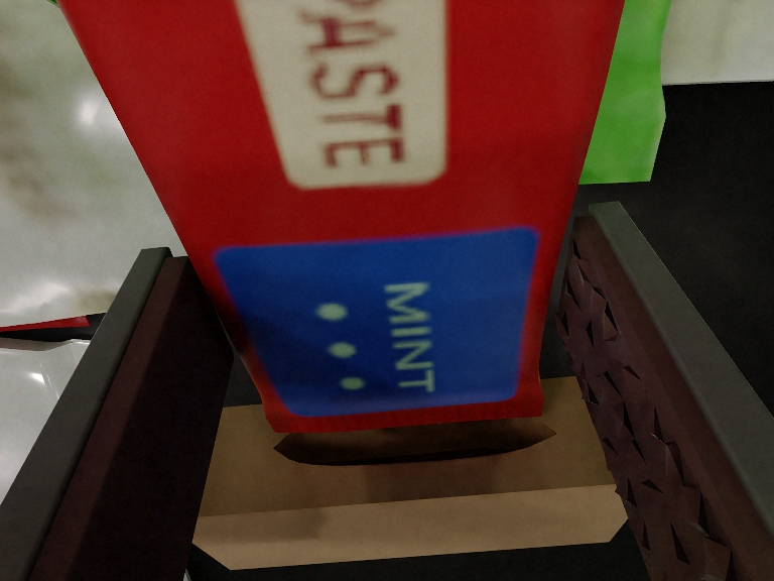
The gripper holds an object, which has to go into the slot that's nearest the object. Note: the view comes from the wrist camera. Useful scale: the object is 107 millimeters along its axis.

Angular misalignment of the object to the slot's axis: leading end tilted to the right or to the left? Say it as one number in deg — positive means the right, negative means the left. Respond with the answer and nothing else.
0

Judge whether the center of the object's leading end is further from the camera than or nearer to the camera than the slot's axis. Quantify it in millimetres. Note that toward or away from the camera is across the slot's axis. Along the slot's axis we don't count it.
Further, 2.0 mm

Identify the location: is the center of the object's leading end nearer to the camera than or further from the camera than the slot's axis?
Further

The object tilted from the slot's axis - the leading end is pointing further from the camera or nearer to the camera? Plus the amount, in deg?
Nearer, 1°

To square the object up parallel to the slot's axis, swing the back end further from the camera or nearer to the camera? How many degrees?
Nearer, 1°
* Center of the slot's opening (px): (412, 439)
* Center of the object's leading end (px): (406, 424)
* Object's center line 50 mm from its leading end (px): (370, 222)
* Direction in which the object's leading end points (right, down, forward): [0.11, 0.63, 0.77]
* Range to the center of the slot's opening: 10.4 cm
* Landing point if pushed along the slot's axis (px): (407, 429)
